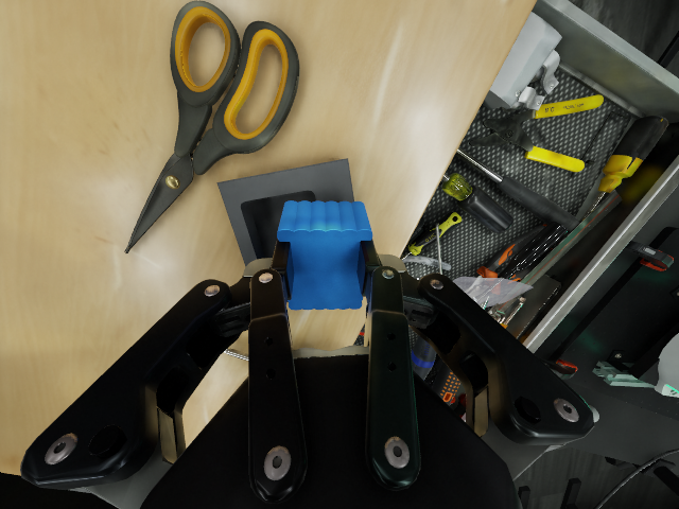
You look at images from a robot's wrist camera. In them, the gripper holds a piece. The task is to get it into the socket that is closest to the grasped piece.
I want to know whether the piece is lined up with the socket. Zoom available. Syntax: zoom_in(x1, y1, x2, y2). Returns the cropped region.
zoom_in(180, 120, 480, 420)
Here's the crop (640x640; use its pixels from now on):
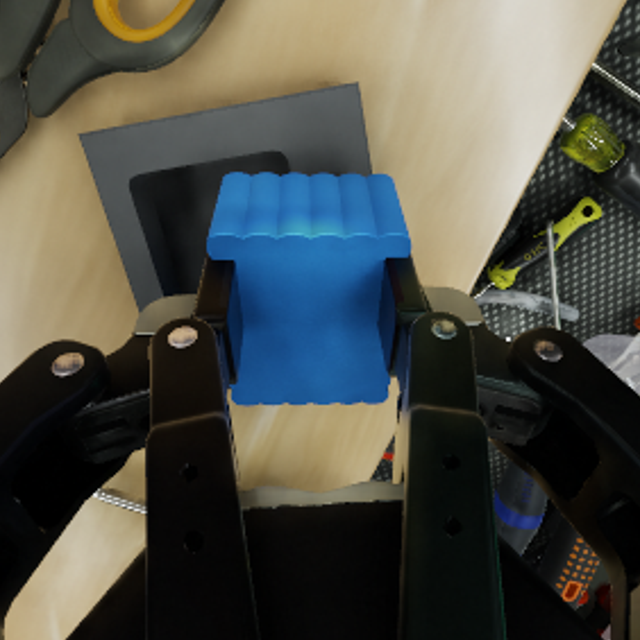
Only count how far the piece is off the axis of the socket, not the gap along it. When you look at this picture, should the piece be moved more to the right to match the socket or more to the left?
left
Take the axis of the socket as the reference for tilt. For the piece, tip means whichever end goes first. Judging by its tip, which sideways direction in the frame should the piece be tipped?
Right
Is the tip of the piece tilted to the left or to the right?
The tip is tilted to the left.
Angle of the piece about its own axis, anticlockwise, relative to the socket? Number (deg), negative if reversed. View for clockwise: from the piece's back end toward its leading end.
-11
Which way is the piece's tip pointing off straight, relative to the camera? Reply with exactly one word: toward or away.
toward
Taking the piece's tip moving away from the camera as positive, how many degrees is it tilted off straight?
-20°
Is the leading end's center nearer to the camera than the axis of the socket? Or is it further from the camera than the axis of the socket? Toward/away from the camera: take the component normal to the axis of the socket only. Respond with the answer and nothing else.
nearer
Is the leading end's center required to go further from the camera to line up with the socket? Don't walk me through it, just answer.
yes
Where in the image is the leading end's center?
[310, 265]
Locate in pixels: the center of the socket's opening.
[232, 264]
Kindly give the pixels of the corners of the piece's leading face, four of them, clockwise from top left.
[220, 171], [397, 171], [376, 335], [241, 338]
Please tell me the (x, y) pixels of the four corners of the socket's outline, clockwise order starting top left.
[125, 176], [286, 146], [326, 341], [186, 366]
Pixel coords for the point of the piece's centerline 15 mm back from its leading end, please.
[311, 298]
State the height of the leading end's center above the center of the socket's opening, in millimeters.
13.4
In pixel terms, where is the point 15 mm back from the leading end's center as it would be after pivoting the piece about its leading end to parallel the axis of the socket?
[309, 282]
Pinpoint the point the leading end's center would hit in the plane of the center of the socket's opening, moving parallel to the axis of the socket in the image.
[310, 253]
